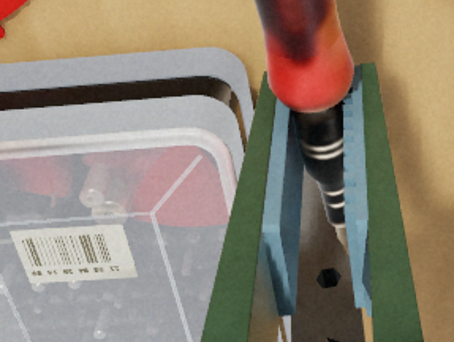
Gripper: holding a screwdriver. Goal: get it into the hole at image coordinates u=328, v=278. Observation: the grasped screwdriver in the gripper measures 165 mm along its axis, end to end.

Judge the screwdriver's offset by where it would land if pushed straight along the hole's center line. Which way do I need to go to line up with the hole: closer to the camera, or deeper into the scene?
Closer to the camera.
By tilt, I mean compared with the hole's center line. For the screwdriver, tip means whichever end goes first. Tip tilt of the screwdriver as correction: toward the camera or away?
As correction, the tip should be tilted 11° toward the camera.
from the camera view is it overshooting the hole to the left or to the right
to the right
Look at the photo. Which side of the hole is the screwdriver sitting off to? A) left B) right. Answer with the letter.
B
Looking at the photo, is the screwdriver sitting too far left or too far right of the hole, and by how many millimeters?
Too far right, 7 mm
